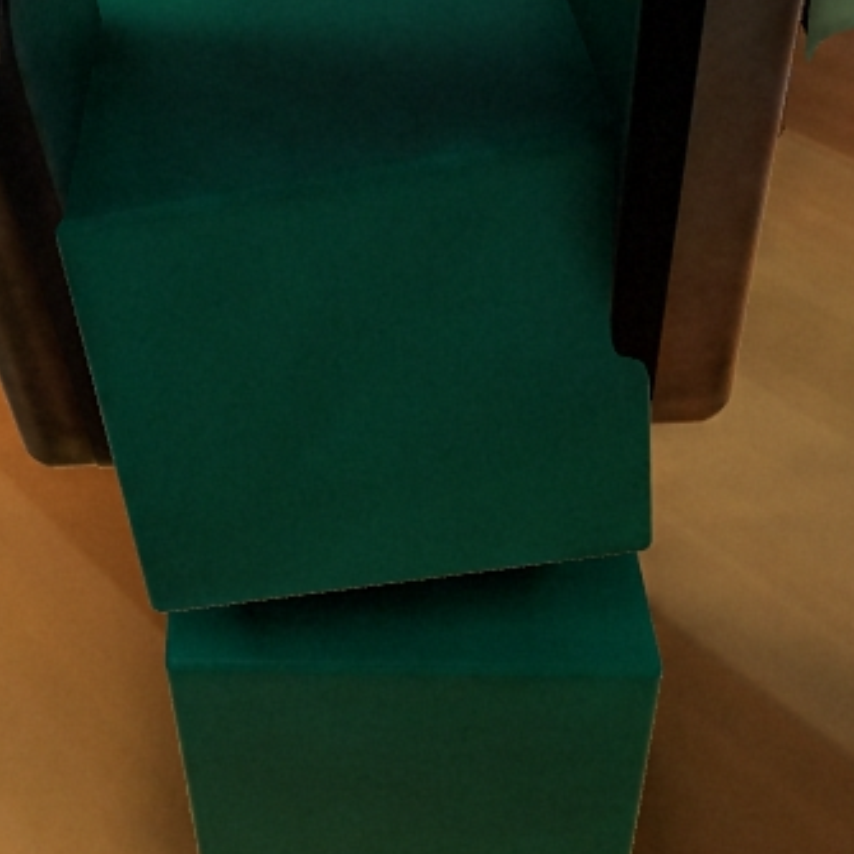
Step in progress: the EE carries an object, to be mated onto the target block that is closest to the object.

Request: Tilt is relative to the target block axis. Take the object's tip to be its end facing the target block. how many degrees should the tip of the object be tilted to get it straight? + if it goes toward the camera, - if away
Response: -6°
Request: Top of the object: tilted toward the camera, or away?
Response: Away
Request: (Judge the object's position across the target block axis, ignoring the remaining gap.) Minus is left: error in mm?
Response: -2.0 mm
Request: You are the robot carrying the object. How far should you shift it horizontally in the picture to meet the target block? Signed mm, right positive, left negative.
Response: +2.0 mm
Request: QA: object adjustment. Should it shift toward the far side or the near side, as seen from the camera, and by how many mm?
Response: Near side, 1.6 mm
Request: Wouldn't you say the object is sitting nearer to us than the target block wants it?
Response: No
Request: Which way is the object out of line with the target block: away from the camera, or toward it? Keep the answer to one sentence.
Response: It is out of line away from the camera.
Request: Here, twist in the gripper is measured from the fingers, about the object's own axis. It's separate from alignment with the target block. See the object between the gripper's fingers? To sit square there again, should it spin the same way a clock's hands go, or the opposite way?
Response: It should spin the same way as a clock's hands, by 6°.
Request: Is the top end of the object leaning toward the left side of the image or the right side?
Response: Left side
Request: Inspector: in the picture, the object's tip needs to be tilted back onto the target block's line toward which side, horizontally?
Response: Left
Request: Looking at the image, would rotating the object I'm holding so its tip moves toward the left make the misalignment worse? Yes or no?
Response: No
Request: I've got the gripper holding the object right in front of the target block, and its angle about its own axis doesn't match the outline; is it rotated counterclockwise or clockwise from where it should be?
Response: It's rotated 7° counterclockwise from where it should be.
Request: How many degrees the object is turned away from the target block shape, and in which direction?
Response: 7° counterclockwise
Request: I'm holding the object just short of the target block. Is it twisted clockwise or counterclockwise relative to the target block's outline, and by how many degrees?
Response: Counterclockwise, 7 degrees.
